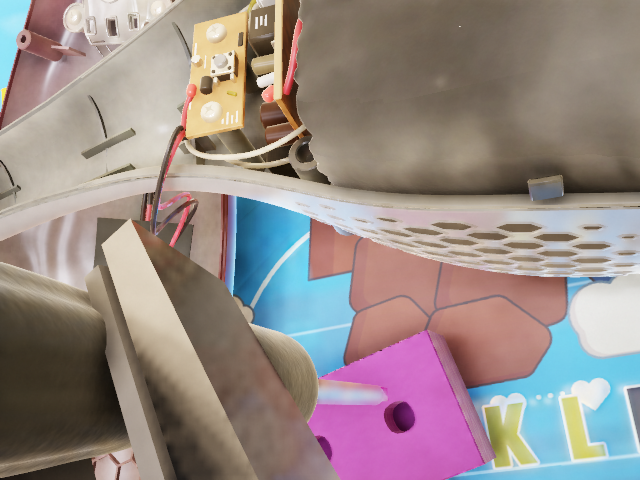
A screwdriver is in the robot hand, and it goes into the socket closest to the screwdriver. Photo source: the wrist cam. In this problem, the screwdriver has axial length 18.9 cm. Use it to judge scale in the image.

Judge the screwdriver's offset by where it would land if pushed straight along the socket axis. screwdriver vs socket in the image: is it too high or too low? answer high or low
high
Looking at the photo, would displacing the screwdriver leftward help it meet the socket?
Yes
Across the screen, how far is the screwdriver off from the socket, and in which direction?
3.2 mm to the right
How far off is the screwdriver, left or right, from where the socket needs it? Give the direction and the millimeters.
3.2 mm right
